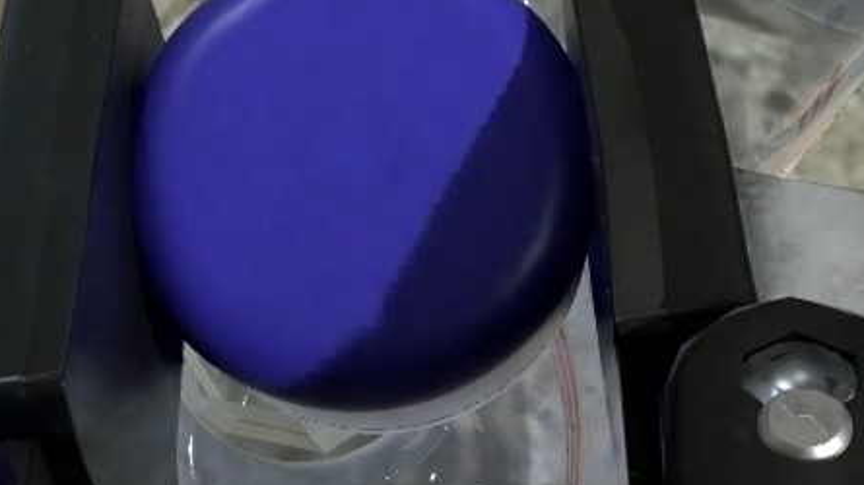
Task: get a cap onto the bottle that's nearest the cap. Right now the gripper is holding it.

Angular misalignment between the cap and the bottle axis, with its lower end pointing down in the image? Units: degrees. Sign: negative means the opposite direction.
-0.9
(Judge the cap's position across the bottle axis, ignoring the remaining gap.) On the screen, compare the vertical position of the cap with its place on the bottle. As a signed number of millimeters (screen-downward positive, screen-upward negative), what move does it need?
+1.1 mm
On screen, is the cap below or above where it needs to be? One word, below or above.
above
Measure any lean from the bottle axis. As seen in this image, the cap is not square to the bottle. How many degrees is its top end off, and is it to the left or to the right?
1.7 degrees, to the left
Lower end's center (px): [378, 222]
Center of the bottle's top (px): [284, 289]
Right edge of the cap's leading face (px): [588, 220]
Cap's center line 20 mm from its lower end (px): [354, 157]
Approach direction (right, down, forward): [0.03, 0.28, 0.96]
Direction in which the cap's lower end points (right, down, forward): [0.06, 0.27, 0.96]
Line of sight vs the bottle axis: 11.2 degrees
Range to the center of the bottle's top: 14.2 cm
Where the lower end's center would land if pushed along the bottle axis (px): [389, 275]
